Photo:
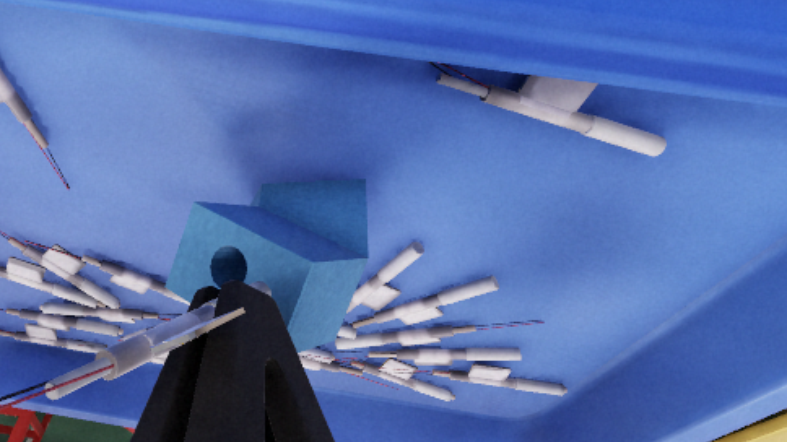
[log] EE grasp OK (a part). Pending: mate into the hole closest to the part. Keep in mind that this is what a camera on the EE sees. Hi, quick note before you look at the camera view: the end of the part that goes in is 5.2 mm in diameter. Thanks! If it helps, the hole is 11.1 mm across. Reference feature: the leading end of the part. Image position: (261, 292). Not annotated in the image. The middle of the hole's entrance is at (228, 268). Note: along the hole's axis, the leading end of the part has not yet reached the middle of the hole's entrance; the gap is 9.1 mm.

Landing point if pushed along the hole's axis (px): (281, 289)

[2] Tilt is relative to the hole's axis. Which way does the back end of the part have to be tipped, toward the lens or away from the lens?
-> Away from the lens

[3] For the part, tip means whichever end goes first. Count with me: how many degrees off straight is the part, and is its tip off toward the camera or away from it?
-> 3 degrees, away from the camera.

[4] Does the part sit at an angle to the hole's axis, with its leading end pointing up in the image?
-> Yes
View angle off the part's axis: 31°

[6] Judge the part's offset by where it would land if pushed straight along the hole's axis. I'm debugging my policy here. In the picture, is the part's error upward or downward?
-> Downward

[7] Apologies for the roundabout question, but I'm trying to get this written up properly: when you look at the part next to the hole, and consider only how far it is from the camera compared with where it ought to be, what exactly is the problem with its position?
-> It's too close to the camera

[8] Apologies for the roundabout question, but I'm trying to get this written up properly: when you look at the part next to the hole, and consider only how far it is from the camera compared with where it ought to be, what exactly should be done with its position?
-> Move it farther from the camera
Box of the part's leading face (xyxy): [250, 281, 271, 304]
